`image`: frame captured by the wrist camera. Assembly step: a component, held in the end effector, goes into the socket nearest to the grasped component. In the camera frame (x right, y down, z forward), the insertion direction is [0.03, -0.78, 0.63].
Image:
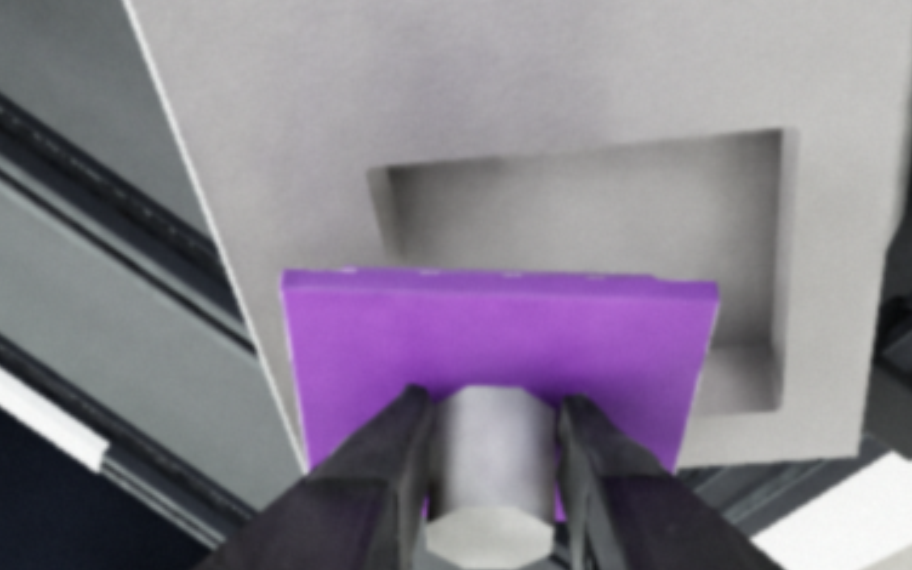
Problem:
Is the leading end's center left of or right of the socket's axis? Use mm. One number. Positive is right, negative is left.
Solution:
-14
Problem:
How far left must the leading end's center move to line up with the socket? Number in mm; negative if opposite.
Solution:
-14
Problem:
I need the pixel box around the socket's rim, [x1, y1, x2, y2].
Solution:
[363, 125, 800, 435]
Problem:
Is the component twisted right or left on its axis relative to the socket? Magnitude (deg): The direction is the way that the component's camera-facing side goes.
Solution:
right, 9°
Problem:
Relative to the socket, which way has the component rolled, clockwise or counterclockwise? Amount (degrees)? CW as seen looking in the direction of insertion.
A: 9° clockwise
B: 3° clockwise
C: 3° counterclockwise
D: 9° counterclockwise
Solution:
A
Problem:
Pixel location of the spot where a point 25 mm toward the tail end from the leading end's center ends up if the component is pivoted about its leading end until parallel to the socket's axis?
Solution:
(491, 510)
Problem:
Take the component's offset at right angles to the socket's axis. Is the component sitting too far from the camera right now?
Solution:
No
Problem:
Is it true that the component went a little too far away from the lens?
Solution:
No
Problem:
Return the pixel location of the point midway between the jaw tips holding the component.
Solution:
(492, 439)
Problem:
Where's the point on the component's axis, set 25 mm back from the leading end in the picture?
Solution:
(490, 519)
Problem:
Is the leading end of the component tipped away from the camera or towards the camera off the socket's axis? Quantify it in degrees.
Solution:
towards, 5°
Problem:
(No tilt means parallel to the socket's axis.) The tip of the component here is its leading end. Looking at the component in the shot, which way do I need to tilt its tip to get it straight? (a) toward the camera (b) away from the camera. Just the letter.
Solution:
b
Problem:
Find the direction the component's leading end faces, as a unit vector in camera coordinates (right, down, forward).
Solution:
[0.03, -0.83, 0.55]
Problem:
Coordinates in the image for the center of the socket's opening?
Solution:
(592, 300)
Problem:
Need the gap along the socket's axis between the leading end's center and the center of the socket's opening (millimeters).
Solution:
16 mm
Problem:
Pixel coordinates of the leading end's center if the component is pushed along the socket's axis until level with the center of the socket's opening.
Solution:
(495, 278)
